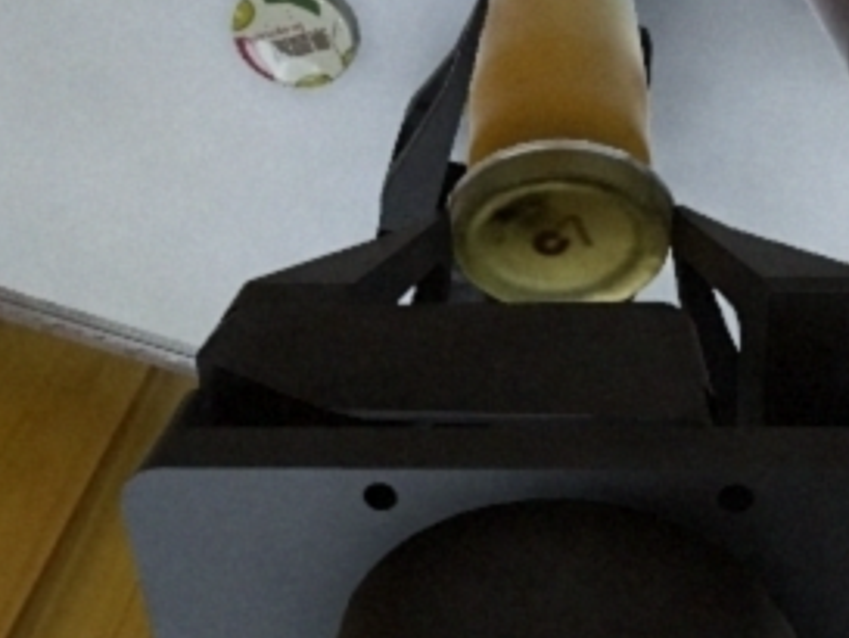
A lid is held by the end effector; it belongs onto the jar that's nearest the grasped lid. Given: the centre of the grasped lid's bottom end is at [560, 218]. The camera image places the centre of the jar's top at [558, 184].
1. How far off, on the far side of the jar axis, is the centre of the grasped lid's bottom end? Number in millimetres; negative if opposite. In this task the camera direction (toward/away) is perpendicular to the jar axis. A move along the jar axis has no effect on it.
-2

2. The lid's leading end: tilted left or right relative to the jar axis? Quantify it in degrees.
1° left

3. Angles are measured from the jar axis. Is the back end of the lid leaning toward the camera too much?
No

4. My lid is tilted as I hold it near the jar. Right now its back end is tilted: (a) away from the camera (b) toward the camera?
a
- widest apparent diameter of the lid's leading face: 228 px
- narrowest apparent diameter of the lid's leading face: 153 px
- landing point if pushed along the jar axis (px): [560, 178]
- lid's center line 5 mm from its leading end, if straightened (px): [560, 233]
